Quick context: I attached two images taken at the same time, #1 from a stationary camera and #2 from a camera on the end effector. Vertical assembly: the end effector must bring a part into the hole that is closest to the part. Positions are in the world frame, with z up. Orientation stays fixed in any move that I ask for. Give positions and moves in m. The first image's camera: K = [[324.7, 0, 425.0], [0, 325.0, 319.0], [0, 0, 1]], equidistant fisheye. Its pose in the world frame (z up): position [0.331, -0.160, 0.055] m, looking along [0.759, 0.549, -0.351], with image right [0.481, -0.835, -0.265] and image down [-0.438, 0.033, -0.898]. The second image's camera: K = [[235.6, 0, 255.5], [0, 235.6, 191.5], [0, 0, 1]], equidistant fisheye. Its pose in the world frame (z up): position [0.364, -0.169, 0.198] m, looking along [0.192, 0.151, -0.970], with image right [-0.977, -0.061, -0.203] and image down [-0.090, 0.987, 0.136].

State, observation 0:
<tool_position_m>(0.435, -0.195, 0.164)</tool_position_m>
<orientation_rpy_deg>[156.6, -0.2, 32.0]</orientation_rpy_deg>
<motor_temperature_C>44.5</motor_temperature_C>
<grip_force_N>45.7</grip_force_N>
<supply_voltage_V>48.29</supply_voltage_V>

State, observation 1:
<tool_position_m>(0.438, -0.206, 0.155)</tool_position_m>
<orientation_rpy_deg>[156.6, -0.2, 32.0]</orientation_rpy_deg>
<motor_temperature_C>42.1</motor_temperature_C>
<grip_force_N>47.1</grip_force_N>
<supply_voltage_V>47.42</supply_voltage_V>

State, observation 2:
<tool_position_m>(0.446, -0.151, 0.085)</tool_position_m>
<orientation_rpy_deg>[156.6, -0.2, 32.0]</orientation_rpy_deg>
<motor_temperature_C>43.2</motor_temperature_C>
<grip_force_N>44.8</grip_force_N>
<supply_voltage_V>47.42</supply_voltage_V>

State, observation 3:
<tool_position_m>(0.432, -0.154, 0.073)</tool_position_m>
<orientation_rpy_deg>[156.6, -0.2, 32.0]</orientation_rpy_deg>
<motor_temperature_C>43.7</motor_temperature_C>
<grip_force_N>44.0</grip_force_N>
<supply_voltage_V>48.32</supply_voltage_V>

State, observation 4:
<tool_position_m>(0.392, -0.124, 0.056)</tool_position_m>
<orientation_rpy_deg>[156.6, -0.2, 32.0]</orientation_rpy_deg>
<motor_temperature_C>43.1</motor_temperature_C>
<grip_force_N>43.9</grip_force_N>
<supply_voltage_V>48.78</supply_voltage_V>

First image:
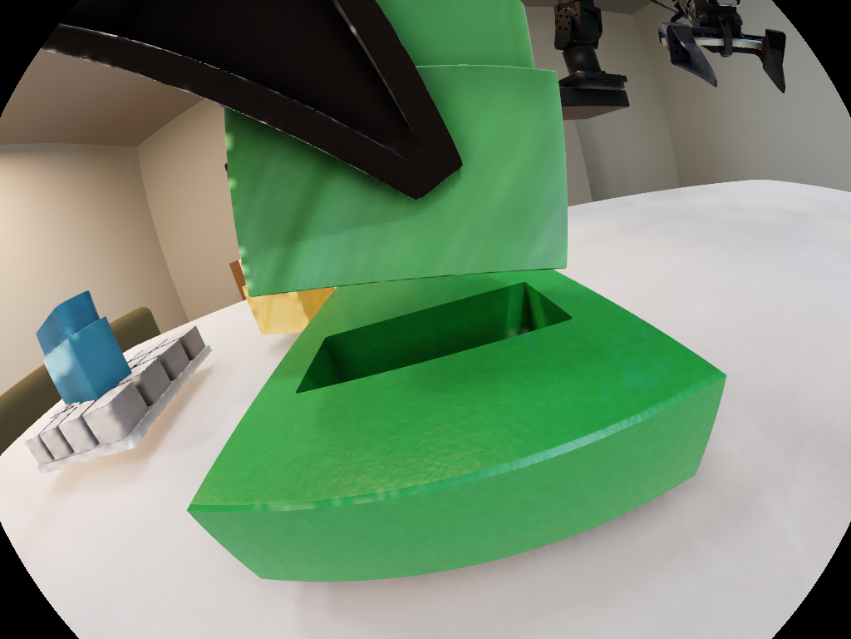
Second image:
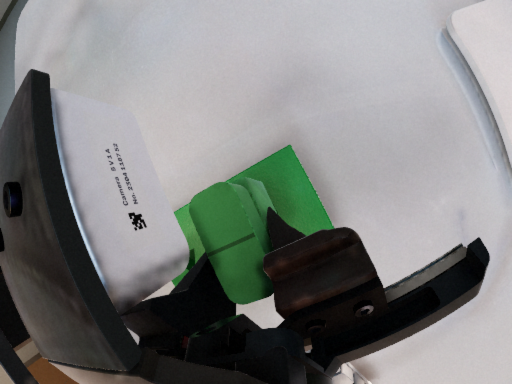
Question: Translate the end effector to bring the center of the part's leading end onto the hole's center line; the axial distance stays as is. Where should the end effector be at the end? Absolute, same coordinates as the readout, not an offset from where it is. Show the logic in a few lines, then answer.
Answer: Now at (0.392, -0.124, 0.056)
Move by (0.003, 0.002, 0.000)
x: 0.392 + 0.003 = 0.395
y: -0.124 + 0.002 = -0.122
z: 0.056 + 0.000 = 0.056
Final answer: (0.395, -0.122, 0.056)
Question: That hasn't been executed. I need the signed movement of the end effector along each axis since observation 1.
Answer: (-0.046, 0.082, -0.099)
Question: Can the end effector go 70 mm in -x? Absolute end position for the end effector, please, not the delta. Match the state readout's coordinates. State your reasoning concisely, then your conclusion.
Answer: Now at (0.392, -0.124, 0.056)
Move by (-0.070, 0.000, 0.000)
x: 0.392 - 0.070 = 0.322
y: -0.124 + 0.000 = -0.124
z: 0.056 + 0.000 = 0.056
Final answer: (0.322, -0.124, 0.056)
